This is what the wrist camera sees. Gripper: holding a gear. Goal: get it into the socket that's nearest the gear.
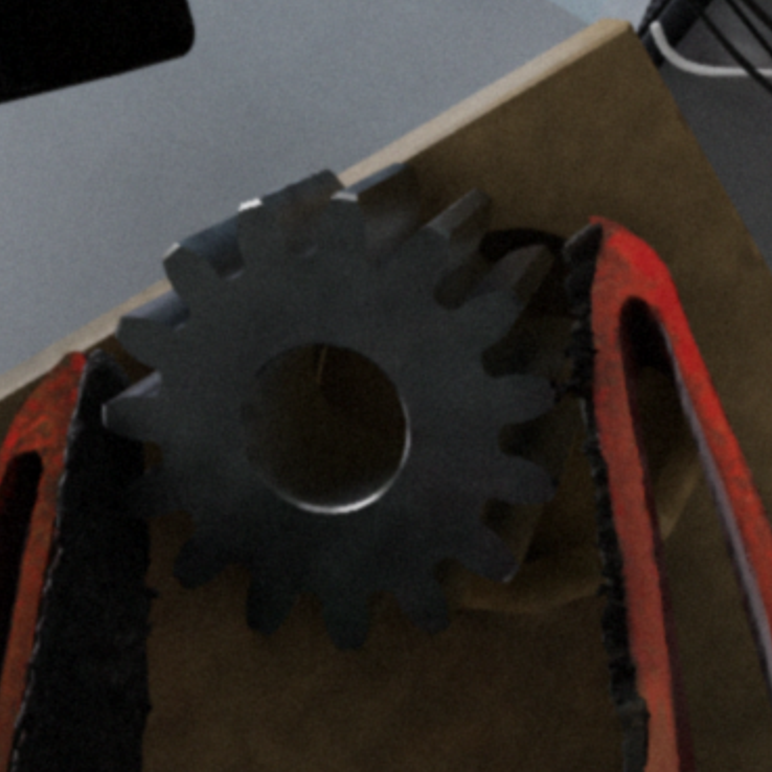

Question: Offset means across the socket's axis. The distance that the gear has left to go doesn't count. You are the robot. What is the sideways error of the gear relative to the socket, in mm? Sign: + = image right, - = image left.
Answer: -13.2 mm
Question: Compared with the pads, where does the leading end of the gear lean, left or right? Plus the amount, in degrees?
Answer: 0°
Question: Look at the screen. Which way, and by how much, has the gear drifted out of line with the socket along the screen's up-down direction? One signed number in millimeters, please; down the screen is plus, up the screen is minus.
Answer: -7.9 mm
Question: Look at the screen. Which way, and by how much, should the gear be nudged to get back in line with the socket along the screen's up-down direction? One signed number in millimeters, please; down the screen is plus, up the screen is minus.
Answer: +7.9 mm
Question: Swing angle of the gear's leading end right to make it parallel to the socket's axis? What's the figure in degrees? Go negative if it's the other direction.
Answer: -11
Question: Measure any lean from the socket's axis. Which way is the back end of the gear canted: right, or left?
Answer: It's canted left.
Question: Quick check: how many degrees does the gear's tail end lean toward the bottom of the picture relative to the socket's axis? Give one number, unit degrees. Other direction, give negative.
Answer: 0
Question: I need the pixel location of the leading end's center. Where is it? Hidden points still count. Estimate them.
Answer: (384, 364)
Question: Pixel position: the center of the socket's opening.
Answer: (507, 424)
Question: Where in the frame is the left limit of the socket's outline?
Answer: (308, 422)
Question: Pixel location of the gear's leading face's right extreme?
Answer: (588, 375)
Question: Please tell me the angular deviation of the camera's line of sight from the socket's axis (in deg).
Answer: 16
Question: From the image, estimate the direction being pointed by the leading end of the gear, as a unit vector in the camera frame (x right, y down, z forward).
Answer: [0.23, -0.18, 0.96]
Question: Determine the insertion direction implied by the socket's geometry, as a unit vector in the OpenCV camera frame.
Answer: [0.05, -0.18, 0.98]
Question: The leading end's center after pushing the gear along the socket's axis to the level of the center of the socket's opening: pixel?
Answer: (385, 352)
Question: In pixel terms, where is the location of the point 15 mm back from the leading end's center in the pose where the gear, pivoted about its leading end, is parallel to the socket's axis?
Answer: (379, 400)
